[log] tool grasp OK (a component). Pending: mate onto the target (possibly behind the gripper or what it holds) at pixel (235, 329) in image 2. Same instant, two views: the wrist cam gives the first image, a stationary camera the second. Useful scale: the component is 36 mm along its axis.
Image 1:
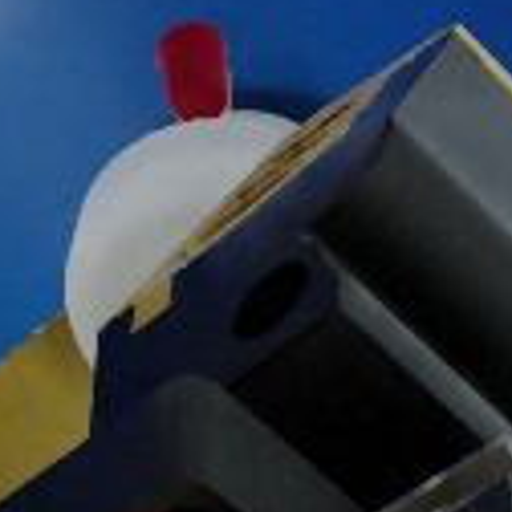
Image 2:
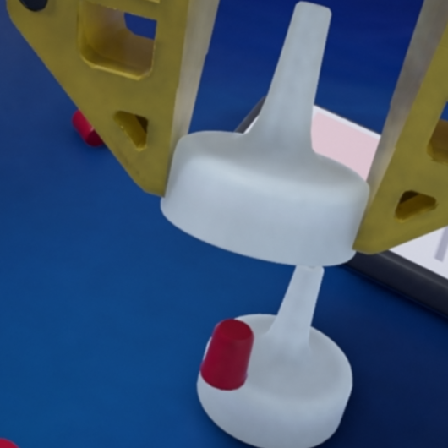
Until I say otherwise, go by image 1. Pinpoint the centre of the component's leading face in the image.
[229, 251]
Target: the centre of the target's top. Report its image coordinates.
[201, 105]
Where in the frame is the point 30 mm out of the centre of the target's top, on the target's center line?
[235, 291]
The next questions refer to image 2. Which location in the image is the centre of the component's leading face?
[258, 227]
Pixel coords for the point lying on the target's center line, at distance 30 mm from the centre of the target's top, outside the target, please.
[276, 183]
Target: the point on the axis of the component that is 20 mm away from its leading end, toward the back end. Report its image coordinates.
[288, 107]
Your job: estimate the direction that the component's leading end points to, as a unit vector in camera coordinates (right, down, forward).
[-0.24, 0.92, 0.30]
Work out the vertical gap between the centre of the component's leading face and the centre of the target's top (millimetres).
22.2
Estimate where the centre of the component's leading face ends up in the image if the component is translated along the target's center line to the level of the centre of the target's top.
[228, 333]
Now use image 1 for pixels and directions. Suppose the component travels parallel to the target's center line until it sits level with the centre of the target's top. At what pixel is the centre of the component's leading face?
[205, 118]
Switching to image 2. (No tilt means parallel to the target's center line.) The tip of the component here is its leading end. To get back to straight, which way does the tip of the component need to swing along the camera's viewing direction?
Away from the camera
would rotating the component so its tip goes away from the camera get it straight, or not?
yes
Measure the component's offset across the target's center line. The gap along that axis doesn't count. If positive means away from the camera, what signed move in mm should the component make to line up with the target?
+1.6 mm
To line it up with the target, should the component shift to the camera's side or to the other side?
the other side
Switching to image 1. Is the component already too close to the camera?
No
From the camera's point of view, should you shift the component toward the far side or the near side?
The near side
